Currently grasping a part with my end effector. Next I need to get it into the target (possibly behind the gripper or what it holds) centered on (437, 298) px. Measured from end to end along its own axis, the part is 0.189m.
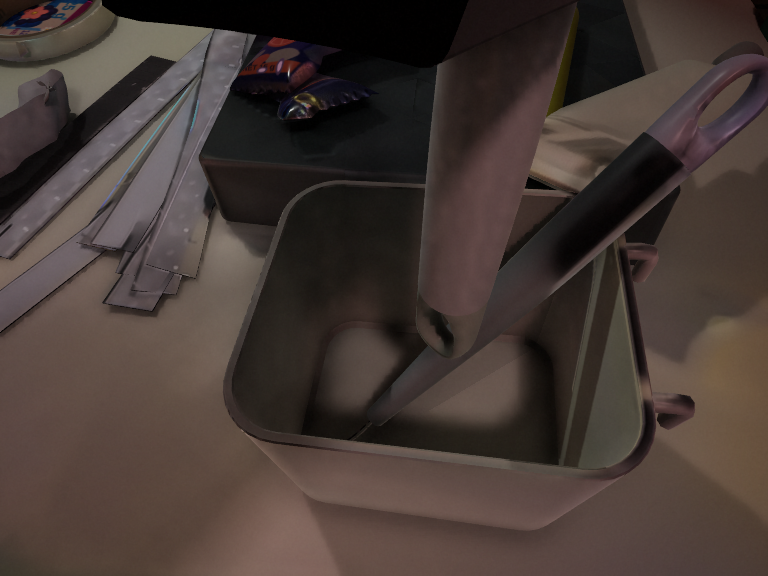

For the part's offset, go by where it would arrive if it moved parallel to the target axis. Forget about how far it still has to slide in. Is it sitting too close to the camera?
Yes
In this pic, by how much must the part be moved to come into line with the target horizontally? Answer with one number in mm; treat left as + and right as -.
+2 mm
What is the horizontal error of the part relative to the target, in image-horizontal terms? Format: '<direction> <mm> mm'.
right 2 mm
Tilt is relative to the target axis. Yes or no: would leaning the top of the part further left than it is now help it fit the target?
yes
